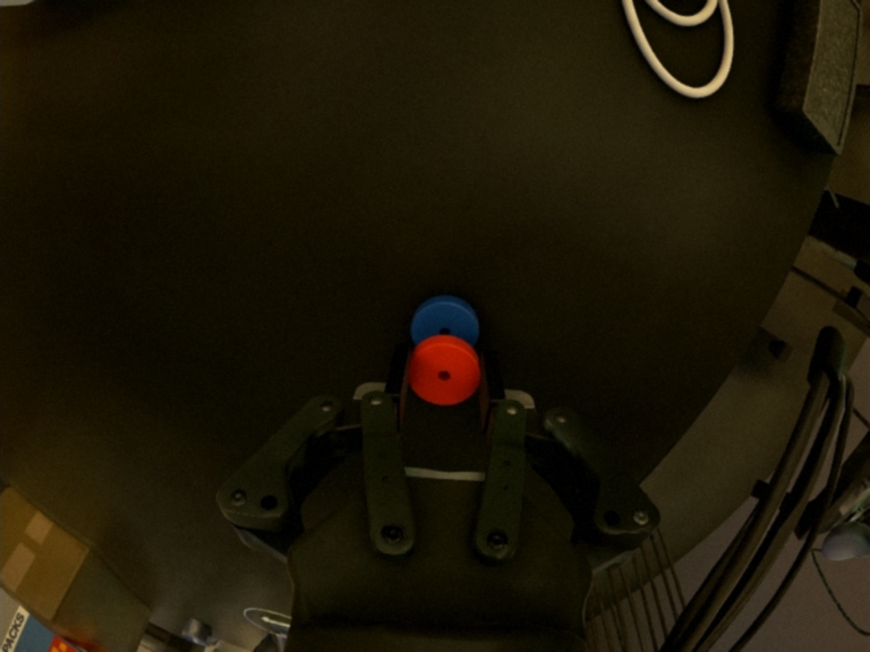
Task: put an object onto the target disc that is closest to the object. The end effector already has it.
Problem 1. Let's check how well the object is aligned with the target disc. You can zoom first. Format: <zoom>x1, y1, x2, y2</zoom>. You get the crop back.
<zoom>360, 270, 520, 430</zoom>
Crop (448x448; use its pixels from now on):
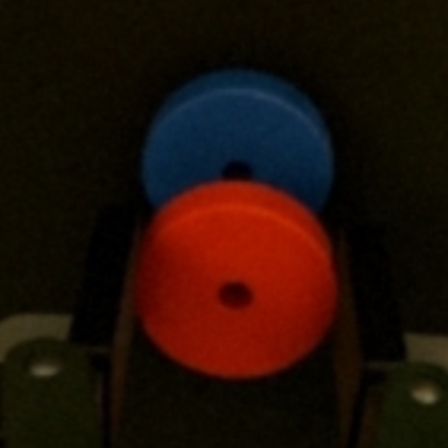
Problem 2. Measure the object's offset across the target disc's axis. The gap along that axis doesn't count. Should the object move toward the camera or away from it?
toward
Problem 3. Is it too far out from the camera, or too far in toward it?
Too far out from the camera, 9.8 mm.
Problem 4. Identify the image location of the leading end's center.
(235, 266)
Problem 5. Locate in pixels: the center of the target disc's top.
(237, 175)
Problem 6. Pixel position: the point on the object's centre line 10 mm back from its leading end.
(235, 298)
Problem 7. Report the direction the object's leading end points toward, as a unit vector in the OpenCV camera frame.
[0.03, -0.44, 0.90]
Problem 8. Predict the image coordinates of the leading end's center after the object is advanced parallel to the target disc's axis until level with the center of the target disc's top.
(236, 221)
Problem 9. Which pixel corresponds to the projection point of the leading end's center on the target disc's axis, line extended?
(236, 219)
